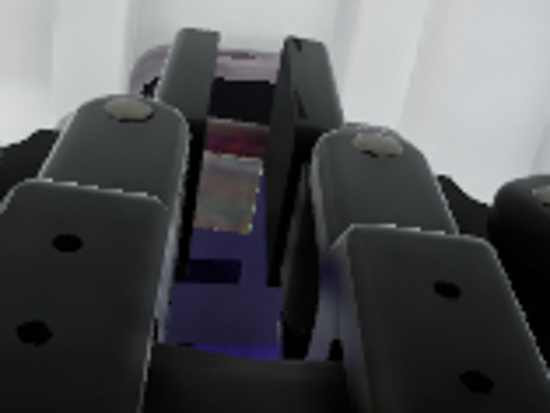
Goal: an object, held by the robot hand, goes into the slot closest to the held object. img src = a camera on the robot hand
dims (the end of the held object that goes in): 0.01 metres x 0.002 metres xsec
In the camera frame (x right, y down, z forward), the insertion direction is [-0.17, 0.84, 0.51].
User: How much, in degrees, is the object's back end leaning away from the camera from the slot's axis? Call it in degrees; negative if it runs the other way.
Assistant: 0
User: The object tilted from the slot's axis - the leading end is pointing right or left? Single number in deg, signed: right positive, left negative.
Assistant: -1
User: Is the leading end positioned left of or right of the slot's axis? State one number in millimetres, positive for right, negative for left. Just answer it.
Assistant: 1.8
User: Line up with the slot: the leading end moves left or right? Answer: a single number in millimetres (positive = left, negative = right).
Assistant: 1.8
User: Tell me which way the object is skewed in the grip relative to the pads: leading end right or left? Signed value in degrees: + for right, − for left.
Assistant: -1
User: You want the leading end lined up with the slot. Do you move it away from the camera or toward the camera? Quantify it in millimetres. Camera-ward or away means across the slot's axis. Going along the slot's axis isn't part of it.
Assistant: away, 2.5 mm
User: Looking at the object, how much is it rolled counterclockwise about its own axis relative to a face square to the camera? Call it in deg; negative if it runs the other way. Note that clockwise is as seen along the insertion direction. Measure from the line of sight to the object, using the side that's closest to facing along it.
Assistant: 4
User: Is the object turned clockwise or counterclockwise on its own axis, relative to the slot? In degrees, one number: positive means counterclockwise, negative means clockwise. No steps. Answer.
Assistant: -7
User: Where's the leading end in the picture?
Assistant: (220,228)
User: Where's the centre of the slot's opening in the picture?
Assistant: (204,270)
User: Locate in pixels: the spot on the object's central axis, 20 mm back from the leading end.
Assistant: (238,125)
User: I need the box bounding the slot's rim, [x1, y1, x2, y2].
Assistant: [162, 257, 247, 284]
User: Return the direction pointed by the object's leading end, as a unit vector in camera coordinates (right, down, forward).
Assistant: [-0.19, 0.84, 0.51]
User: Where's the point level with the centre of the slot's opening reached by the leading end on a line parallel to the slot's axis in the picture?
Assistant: (212,280)
